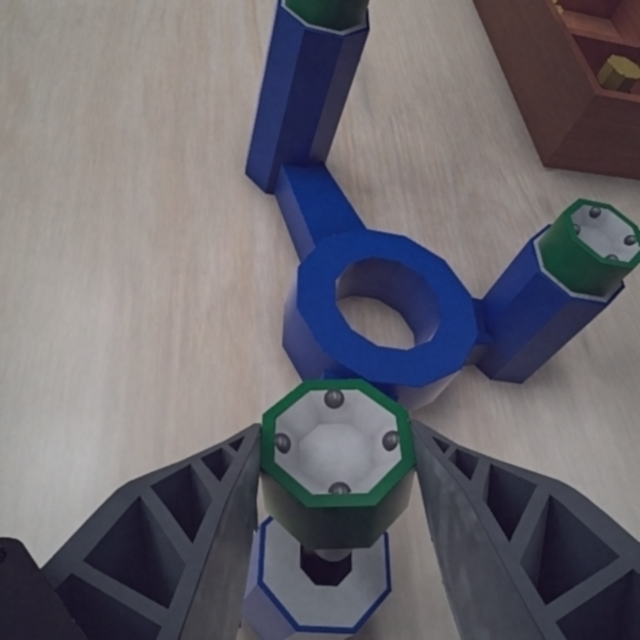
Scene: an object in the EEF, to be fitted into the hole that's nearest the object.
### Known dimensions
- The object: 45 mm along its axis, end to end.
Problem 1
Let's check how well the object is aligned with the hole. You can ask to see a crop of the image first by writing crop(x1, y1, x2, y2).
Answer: crop(300, 440, 490, 630)
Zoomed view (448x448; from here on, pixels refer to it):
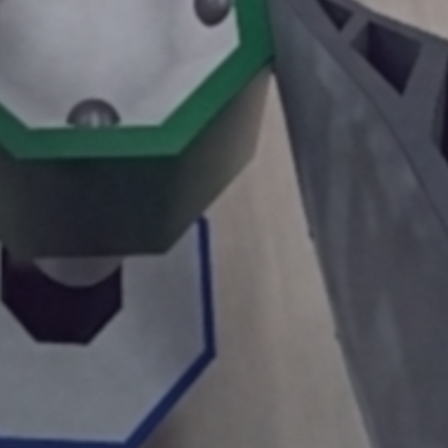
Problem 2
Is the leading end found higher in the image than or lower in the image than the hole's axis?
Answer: higher
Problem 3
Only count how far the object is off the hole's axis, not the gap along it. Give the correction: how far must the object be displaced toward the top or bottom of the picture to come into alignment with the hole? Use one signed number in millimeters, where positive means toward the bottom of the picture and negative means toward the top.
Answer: +0.6 mm
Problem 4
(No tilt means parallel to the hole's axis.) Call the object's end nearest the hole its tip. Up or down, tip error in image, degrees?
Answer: Down 12°
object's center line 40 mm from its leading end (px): x=85, y=26
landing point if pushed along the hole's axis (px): x=48, y=269
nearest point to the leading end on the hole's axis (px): x=90, y=249
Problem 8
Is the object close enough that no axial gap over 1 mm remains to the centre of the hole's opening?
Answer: no
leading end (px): x=77, y=242
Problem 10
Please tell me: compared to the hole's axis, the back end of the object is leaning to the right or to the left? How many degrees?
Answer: left, 14°
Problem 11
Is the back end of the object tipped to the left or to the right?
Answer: left
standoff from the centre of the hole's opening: 12.3 mm
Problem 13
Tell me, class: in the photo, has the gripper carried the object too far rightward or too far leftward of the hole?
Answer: It has carried it too far leftward.
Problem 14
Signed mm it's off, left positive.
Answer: 1.5 mm
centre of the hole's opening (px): x=61, y=276
